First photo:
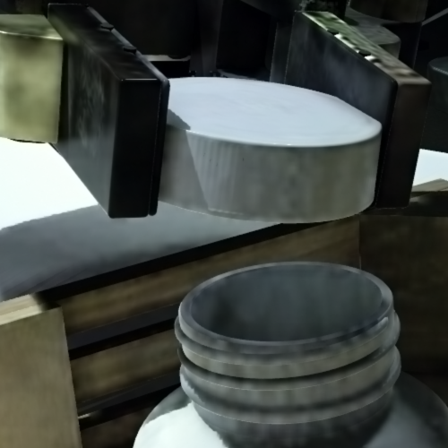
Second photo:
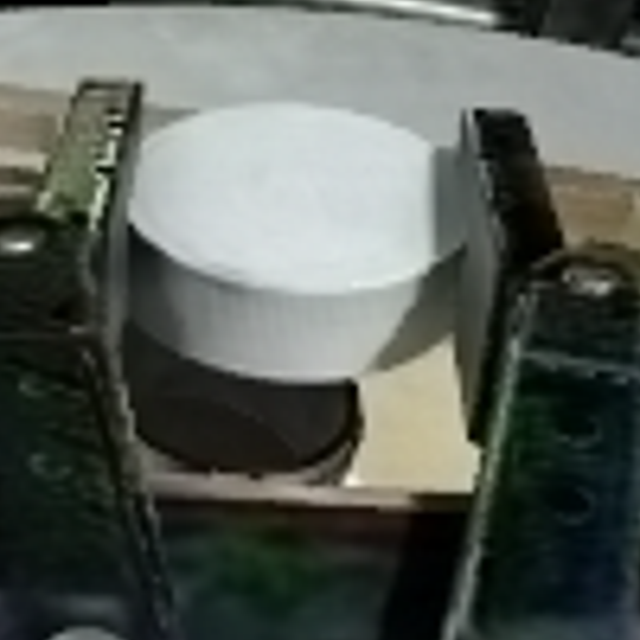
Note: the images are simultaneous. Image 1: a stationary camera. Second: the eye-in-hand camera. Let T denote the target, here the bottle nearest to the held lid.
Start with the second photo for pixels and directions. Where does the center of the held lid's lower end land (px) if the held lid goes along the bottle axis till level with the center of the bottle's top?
(250, 402)

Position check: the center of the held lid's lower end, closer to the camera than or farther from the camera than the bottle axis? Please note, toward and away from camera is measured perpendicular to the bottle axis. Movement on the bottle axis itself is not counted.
Closer

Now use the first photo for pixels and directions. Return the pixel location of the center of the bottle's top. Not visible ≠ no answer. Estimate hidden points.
(286, 301)

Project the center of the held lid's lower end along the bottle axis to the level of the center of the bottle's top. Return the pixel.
(257, 297)

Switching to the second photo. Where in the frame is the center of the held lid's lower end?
(290, 275)

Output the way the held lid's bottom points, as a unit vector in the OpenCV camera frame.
[-0.08, 0.84, 0.54]

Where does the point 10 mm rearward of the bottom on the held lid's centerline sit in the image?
(296, 199)

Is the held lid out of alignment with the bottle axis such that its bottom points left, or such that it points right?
Right

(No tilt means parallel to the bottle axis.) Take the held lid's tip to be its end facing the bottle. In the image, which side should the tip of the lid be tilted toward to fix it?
Left

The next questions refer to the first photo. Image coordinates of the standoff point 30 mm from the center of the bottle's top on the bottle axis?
(274, 120)

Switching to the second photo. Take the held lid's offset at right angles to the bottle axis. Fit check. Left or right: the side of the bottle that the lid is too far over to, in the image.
Right

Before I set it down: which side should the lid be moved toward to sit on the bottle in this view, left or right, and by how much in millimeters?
Left, 3.9 millimeters

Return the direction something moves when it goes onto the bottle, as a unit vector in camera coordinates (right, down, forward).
[-0.25, 0.78, 0.57]

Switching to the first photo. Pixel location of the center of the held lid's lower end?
(248, 181)

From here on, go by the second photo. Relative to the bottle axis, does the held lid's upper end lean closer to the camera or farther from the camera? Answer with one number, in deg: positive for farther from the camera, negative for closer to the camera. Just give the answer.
1

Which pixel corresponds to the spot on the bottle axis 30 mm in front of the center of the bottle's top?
(283, 174)

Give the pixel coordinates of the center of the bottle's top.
(224, 374)
